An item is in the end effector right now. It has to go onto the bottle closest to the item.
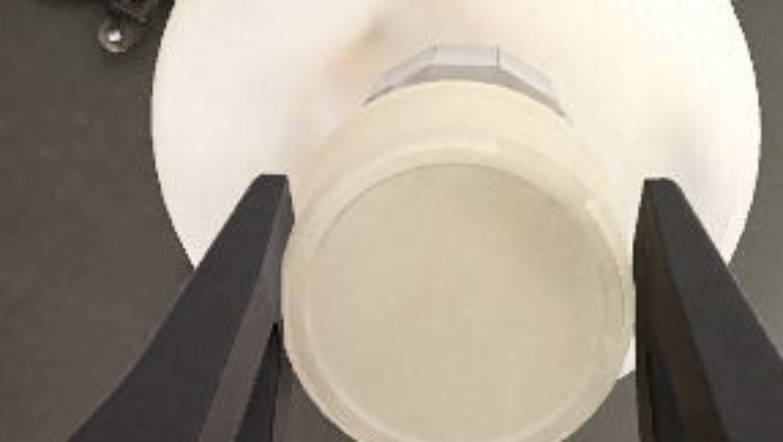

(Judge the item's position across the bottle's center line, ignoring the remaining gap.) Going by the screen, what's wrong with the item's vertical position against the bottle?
It's low

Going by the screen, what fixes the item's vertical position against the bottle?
Bring it higher

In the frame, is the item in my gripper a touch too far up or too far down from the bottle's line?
down
